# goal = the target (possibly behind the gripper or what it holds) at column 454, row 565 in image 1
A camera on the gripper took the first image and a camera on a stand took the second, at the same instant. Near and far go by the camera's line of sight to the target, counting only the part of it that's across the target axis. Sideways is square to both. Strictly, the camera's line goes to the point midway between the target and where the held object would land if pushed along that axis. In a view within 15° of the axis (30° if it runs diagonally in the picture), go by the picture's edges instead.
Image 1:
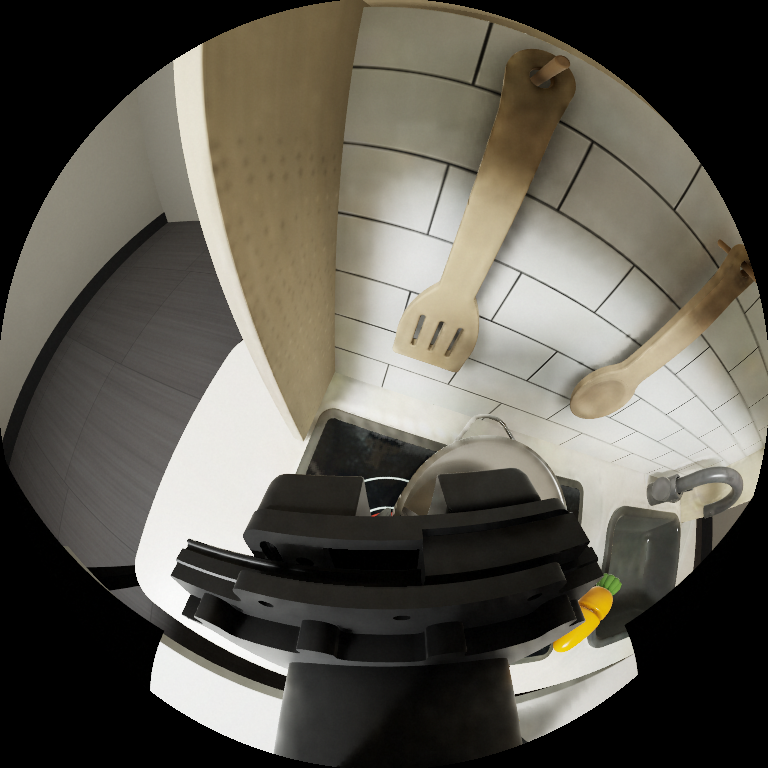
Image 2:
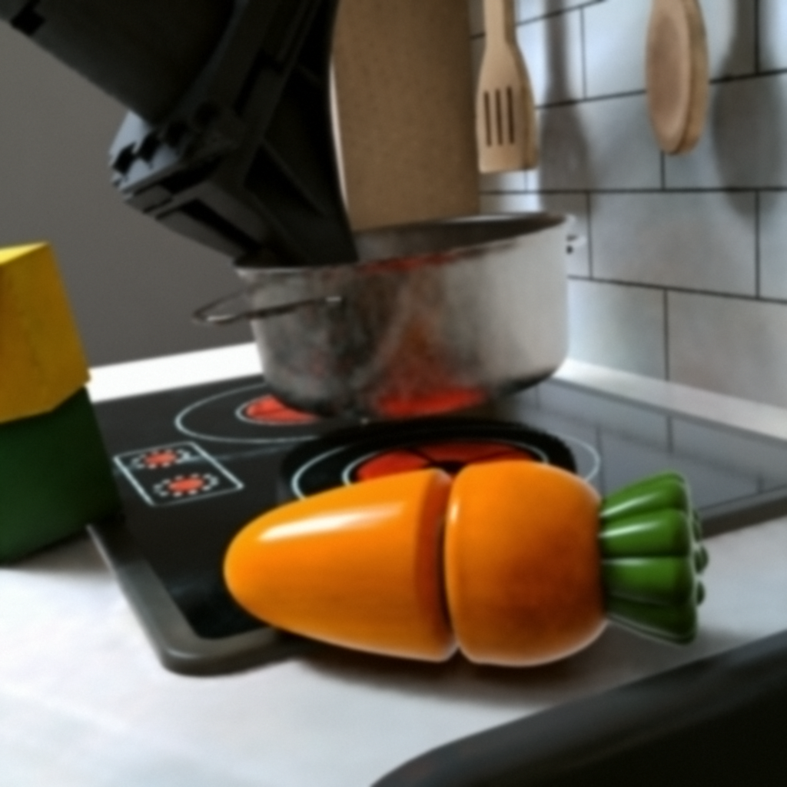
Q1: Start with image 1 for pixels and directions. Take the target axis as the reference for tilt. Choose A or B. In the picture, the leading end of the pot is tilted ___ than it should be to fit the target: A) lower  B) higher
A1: B
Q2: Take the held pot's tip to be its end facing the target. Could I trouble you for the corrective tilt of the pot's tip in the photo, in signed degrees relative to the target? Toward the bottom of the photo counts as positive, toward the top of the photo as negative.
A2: +3°
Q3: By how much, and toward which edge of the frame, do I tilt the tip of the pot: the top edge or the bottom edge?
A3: 3° toward the bottom edge
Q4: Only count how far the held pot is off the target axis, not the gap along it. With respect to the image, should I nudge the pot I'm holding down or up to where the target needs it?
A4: down
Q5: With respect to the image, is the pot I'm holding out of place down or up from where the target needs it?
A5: up
